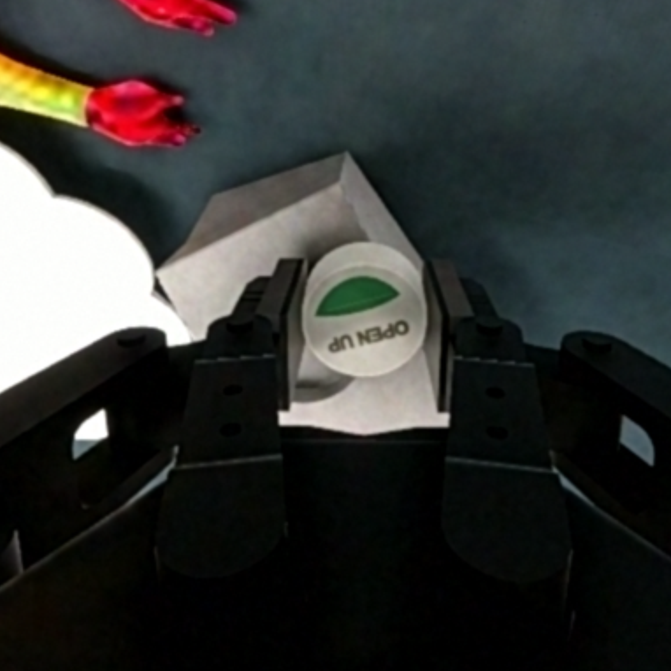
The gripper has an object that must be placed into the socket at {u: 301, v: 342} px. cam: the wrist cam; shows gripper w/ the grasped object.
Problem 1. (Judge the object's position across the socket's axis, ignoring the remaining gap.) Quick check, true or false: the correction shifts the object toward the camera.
False

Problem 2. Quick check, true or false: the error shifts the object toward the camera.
True

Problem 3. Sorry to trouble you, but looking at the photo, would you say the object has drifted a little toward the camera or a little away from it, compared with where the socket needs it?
toward

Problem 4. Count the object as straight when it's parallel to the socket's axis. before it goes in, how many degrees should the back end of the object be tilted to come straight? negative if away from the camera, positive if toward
+4°

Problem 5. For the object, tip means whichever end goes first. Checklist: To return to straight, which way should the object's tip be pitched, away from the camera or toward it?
The tip should be pitched 4° away from the camera.

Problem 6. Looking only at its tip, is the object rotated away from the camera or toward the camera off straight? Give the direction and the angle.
Toward the camera, 4°

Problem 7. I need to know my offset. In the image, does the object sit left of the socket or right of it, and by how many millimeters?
Right of it, 15.6 mm
